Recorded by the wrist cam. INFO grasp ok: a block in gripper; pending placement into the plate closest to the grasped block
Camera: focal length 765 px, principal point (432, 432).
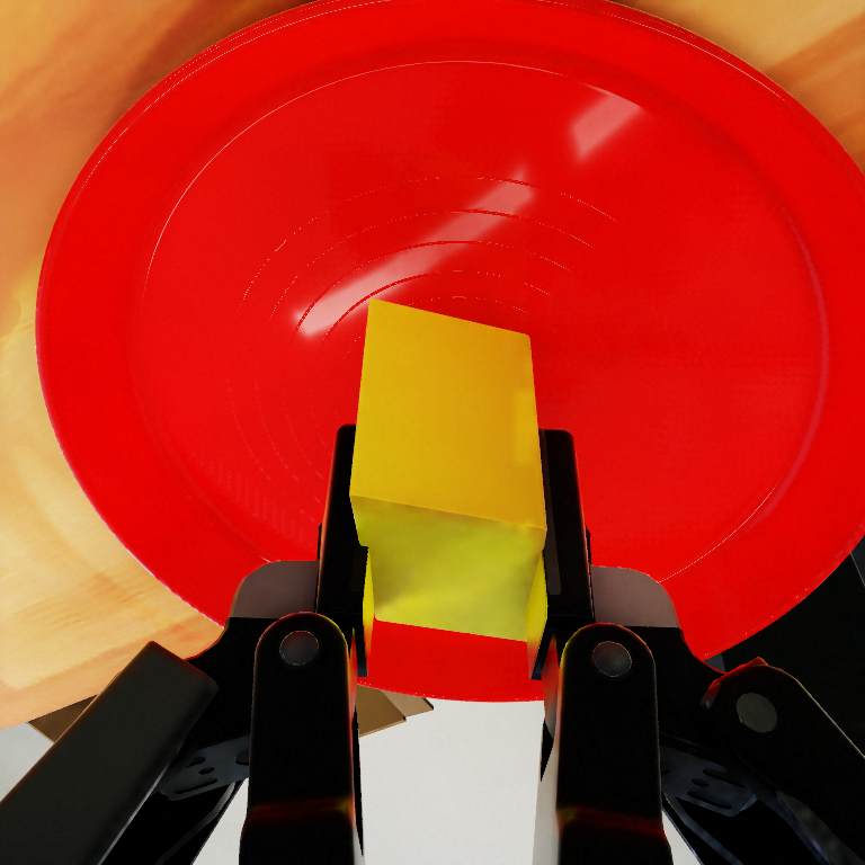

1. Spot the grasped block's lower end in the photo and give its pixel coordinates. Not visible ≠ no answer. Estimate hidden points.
(452, 391)

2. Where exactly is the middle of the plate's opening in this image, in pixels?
(457, 464)

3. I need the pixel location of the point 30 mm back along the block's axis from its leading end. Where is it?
(452, 528)

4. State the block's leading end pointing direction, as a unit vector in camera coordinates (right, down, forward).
[0.02, -0.78, 0.63]

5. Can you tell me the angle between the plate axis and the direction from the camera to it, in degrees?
41°

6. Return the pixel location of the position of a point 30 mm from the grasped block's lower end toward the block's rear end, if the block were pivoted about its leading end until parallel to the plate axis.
(438, 501)

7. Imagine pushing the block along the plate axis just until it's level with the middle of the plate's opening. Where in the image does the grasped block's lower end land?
(456, 365)

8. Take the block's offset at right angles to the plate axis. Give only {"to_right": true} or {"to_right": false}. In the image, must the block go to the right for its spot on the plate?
{"to_right": true}

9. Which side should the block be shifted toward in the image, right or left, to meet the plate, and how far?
Right, 2.6 mm

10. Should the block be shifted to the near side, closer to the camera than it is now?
No

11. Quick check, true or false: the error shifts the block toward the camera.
True

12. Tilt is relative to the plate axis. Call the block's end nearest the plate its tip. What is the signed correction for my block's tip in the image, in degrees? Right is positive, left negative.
5°

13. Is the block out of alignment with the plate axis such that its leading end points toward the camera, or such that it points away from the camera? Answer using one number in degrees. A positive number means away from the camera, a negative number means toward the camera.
-12

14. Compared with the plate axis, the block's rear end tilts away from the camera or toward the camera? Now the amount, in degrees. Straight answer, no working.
away, 12°
